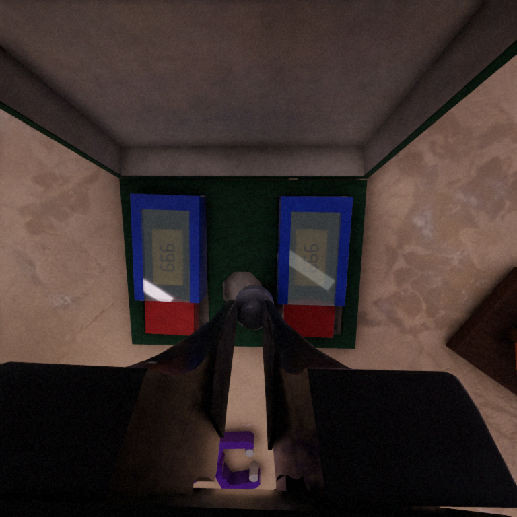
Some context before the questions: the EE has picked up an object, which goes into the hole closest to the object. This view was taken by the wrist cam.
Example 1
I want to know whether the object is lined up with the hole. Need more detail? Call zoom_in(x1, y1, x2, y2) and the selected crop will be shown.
zoom_in(190, 240, 300, 350)
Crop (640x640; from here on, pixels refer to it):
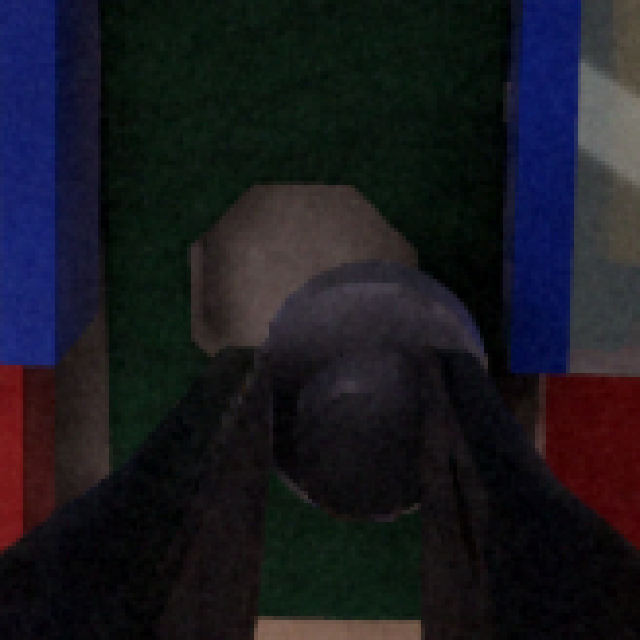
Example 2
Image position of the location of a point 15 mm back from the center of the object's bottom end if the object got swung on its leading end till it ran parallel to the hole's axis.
(366, 418)
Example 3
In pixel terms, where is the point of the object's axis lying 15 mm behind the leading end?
(369, 411)
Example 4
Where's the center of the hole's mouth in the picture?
(302, 297)
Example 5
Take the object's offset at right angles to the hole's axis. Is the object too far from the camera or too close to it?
Too far from the camera, by 0.9 mm.
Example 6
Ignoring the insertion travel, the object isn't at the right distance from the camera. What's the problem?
It's too far from the camera.
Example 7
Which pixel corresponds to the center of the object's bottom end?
(373, 369)
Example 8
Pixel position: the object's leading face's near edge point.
(398, 261)
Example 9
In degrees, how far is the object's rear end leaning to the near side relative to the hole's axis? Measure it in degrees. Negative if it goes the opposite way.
3
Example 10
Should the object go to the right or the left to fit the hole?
It should go to the left.
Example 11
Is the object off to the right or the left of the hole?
It's off to the right.
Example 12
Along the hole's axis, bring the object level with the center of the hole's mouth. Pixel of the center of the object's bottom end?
(379, 322)
